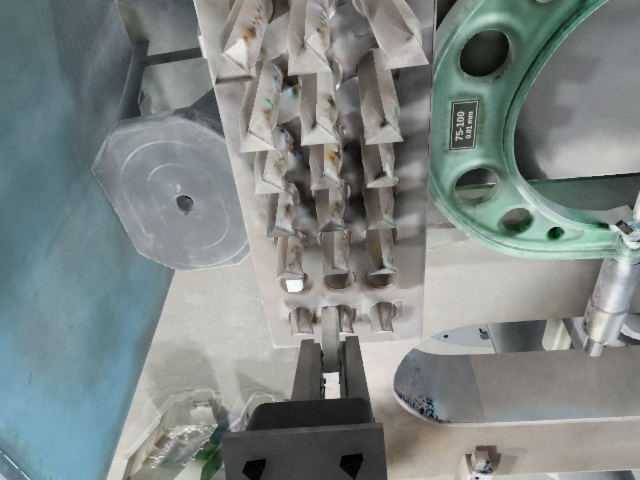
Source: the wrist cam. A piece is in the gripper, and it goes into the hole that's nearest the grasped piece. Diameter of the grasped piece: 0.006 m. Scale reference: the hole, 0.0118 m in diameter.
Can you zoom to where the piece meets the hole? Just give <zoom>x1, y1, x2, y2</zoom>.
<zoom>260, 230, 420, 390</zoom>
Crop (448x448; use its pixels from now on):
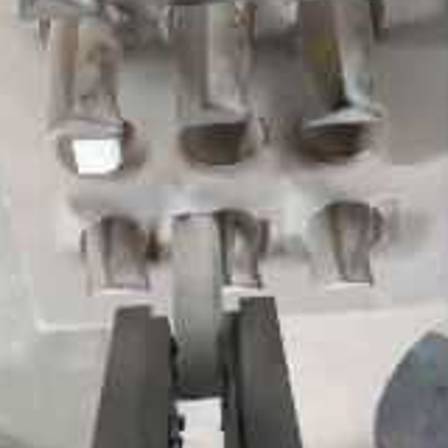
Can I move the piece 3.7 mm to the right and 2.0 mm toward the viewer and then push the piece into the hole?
Not yet. Swing the piece's back end 10.0° toward the viewer, pivoting on its leading end. Then make that move, and push it straight in.
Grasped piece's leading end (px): [195, 225]
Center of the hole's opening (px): [221, 139]
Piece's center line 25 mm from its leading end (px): [202, 398]
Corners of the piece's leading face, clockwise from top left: [170, 214], [216, 210], [220, 235], [175, 239]
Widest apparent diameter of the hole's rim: 85 px
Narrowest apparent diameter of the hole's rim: 62 px
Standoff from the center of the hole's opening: 14.4 mm
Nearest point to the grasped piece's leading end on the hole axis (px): [223, 214]
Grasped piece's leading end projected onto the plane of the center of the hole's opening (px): [195, 150]
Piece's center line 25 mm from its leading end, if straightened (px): [196, 378]
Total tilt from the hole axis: 10.1°
